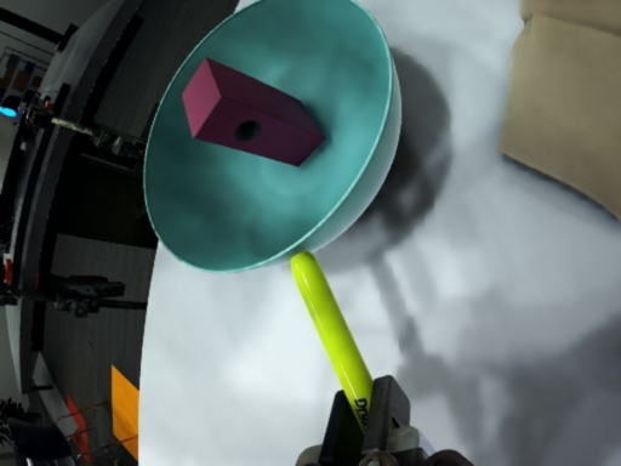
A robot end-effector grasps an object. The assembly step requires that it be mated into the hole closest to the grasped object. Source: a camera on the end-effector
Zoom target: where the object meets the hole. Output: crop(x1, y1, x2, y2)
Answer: crop(100, 40, 470, 410)
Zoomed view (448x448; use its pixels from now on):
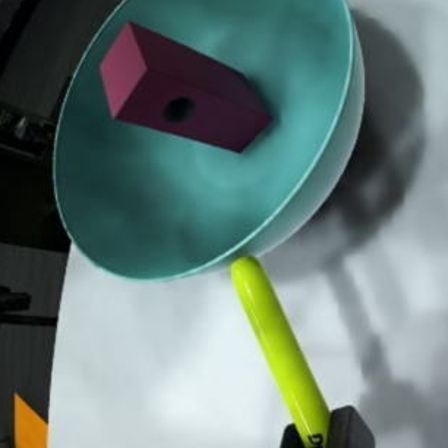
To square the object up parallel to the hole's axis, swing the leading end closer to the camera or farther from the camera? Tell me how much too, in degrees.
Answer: Farther, 7.7°
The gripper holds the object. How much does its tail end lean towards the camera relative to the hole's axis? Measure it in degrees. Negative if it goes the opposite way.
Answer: -7.7
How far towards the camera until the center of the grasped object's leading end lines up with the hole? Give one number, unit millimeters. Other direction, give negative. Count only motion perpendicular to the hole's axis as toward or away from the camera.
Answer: -0.6
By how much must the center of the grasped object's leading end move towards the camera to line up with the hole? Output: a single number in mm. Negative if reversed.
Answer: -0.6
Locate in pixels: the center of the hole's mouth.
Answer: (179, 110)
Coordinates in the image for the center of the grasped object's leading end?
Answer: (241, 259)
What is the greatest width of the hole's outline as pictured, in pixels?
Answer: 30 px
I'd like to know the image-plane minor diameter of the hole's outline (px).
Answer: 21 px
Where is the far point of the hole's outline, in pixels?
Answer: (183, 119)
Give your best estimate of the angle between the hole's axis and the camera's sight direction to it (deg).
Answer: 45.0°
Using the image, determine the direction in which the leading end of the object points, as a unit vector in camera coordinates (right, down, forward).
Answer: [-0.40, -0.87, 0.27]
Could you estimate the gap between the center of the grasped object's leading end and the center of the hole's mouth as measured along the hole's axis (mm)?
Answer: 75.1 mm
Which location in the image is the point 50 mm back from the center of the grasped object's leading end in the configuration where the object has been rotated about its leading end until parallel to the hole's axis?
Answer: (306, 398)
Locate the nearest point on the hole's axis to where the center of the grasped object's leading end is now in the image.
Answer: (246, 258)
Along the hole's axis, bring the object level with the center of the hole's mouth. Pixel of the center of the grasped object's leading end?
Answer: (175, 110)
